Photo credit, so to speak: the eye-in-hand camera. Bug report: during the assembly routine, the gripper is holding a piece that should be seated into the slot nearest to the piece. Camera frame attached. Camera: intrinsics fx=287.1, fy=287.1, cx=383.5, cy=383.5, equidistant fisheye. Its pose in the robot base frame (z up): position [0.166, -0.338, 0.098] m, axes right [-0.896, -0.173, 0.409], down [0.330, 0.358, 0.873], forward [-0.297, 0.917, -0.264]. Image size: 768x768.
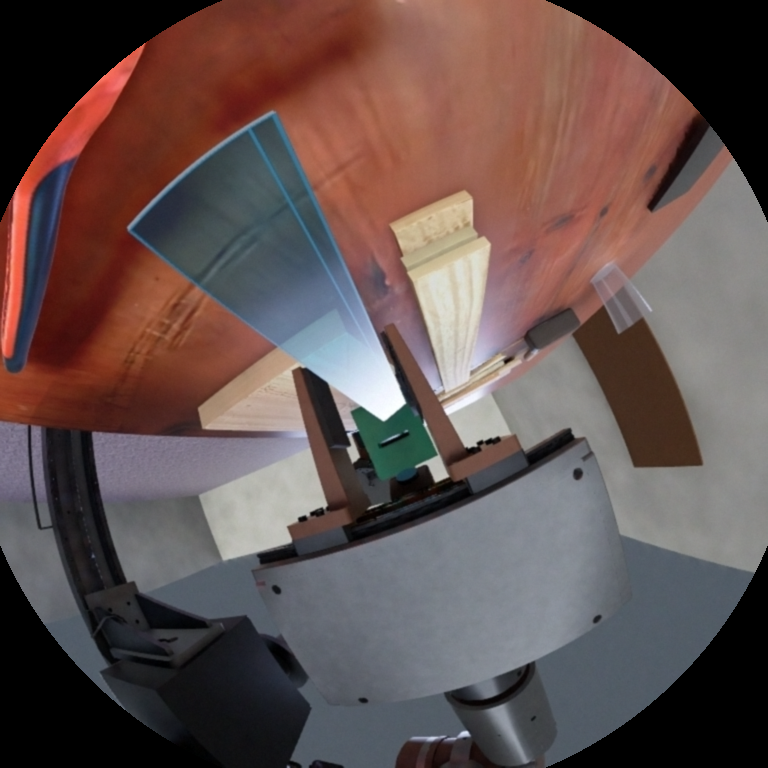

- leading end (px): [394, 411]
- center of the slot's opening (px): [393, 439]
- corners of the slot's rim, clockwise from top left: [377, 443], [407, 429], [409, 434], [379, 448]
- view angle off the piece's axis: 10°
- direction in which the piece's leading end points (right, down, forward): [0.14, 0.22, 0.96]
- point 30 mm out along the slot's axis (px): [390, 438]
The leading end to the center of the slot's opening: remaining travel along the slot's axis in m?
Hard to tell when looking along the axis: about 0.0000 to 0.0290 m. A side view would help.
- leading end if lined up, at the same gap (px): [393, 439]
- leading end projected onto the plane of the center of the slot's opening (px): [394, 412]
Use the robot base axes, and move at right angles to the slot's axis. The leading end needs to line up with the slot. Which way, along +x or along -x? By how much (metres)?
0.0139 m +x
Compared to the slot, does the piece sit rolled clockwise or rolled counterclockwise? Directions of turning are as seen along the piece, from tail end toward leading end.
counterclockwise
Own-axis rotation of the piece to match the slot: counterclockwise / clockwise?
clockwise
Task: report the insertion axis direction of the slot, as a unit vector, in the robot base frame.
[-0.35, 0.94, 0.00]
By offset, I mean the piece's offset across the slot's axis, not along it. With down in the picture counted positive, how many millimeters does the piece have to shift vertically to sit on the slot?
32.0 mm
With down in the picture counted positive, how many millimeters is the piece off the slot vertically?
-32.0 mm
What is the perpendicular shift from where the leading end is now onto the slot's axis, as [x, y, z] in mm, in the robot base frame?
[13.9, 5.2, 28.4]
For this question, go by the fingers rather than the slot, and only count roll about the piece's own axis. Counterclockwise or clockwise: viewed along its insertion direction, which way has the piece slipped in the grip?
It has slipped counterclockwise in the grip.
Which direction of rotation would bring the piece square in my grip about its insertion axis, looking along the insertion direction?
Clockwise
